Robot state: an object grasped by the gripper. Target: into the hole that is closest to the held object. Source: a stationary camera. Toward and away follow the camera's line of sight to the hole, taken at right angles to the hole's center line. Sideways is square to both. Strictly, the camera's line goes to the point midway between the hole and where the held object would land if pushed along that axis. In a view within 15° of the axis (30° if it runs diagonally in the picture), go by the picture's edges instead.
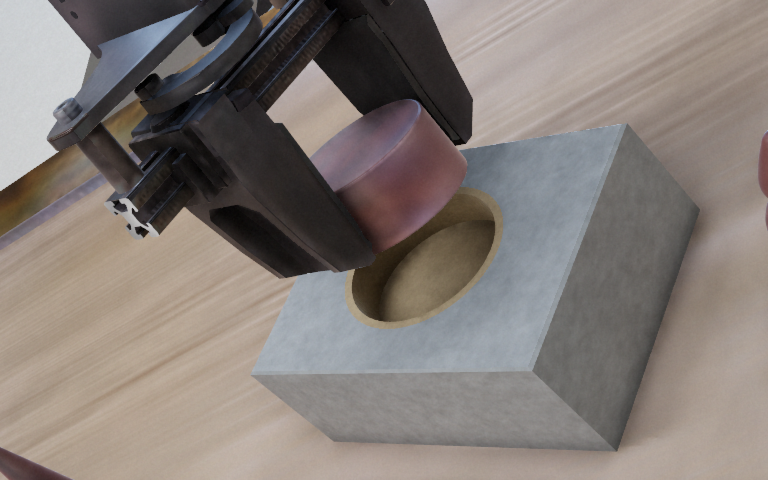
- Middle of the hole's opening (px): (421, 256)
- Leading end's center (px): (399, 207)
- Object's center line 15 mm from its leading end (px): (358, 158)
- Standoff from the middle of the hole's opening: 13.1 mm
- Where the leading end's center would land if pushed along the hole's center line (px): (434, 241)
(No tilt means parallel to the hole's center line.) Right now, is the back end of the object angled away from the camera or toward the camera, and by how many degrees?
Away from the camera, 12.8 degrees
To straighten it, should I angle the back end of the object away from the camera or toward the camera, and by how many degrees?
Toward the camera, 12.8 degrees
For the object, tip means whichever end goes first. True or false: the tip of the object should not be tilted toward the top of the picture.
False
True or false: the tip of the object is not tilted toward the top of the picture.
True
